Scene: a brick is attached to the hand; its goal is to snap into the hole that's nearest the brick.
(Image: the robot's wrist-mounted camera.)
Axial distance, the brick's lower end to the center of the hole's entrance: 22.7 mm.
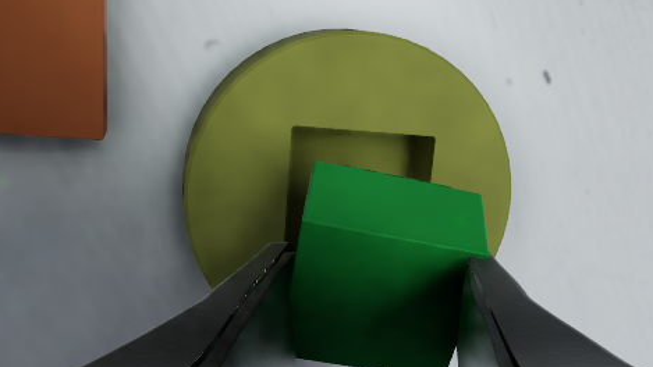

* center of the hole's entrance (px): (359, 202)
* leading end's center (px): (383, 229)
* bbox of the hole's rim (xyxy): [282, 125, 435, 271]
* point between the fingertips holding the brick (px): (376, 231)
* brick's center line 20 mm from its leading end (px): (379, 293)
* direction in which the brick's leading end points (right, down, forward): [-0.04, -0.61, 0.79]
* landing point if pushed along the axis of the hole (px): (358, 203)
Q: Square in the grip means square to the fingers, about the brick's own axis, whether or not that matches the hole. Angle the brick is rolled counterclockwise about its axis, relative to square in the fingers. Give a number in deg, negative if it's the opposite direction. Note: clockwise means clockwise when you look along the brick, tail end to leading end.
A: -13
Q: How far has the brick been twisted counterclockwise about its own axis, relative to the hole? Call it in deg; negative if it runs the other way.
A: -4
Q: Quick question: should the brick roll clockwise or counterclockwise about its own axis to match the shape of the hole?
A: counterclockwise
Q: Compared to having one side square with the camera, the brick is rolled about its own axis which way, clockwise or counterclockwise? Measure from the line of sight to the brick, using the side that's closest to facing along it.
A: clockwise
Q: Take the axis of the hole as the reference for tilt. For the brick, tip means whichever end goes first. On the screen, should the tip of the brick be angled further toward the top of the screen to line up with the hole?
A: No
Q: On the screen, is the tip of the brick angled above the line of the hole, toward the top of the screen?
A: Yes
